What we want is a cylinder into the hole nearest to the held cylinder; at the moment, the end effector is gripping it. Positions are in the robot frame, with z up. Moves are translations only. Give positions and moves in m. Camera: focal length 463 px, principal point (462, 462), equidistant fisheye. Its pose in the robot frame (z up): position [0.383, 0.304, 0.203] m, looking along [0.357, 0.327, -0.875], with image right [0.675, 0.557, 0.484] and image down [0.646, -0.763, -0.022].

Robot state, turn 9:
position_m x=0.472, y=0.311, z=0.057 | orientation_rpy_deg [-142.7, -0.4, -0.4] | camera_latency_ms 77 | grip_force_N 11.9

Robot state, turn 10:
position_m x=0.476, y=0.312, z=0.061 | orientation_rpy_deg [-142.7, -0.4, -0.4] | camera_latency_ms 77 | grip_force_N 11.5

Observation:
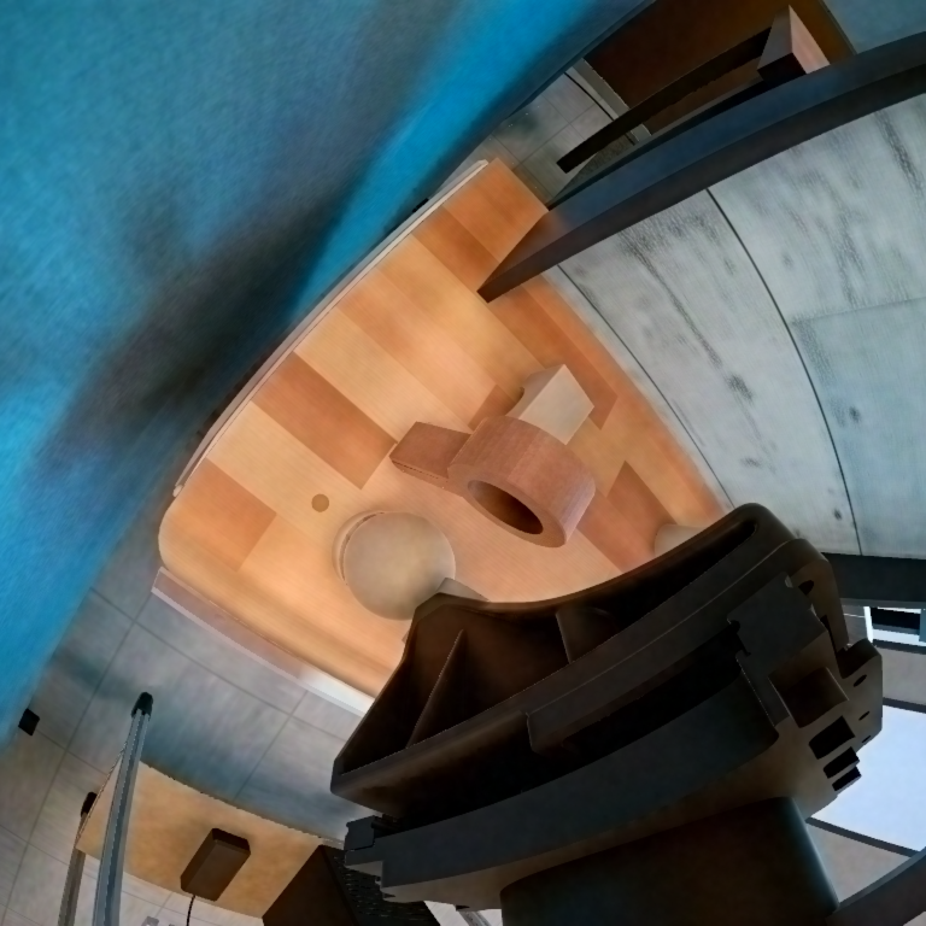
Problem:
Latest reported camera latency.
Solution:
77 ms
